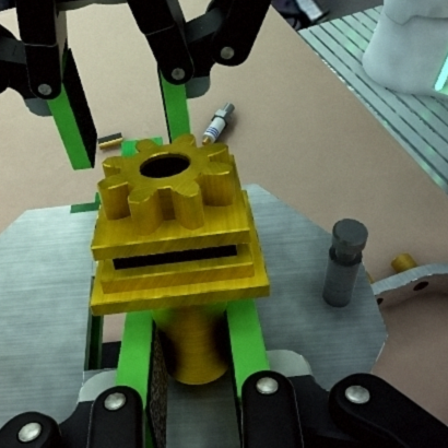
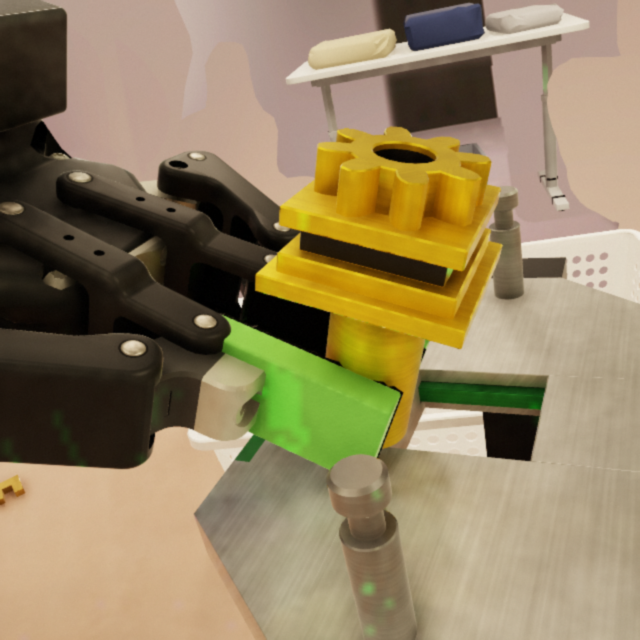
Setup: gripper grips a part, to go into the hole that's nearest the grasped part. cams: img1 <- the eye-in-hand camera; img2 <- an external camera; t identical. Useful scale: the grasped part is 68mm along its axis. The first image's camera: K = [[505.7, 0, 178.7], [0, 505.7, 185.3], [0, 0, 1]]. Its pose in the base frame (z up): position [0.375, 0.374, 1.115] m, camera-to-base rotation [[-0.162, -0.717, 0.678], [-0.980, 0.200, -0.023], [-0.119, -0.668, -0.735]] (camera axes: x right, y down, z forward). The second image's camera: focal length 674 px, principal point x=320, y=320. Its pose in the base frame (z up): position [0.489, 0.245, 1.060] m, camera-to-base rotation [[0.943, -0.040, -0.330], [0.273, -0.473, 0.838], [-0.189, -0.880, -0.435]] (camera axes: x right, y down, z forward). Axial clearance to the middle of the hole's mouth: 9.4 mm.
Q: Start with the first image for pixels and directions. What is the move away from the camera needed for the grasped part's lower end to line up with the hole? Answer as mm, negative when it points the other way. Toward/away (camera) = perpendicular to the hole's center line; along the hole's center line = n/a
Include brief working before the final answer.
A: The first image: leading end at x=197, y=355, hole at x=138, y=315
The second image: leading end at x=363, y=419, hole at x=468, y=409
Let g be the gap along the axis, d the offset away from the first image's camera, and s the offset to the right in the first image
s ≈ 14.7 mm
In the first image it looks -18.1 mm out along the axis: 0.5 g + 0.86 d - 0.07 s = -18.1
In the second image it looks -0.5 mm out along the axis: 0.82 g - 0.01 d - 0.57 s = -0.5
Solving: g = 9.3 mm, d = -25.3 mm
Answer: 25.3
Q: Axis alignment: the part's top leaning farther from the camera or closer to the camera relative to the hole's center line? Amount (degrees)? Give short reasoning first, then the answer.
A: If it were straight, the part would be seen about 24° from end-on
It's seen about 41° from end-on
Its top leans 41 - 24 = 17° farther from the camera, so its leading end points closer to the camera
Answer: Farther, 17 degrees
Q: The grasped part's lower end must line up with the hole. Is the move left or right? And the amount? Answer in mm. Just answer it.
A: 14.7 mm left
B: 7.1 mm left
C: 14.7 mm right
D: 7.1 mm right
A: A
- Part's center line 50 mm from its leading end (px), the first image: x=174, y=224
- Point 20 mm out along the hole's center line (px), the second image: x=460, y=343
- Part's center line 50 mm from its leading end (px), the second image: x=391, y=236
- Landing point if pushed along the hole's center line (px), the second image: x=369, y=449
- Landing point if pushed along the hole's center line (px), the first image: x=200, y=367
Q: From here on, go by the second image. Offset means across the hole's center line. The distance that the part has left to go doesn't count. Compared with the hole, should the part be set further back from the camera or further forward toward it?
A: Further back
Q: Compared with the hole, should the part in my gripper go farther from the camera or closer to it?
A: It should go farther from the camera.
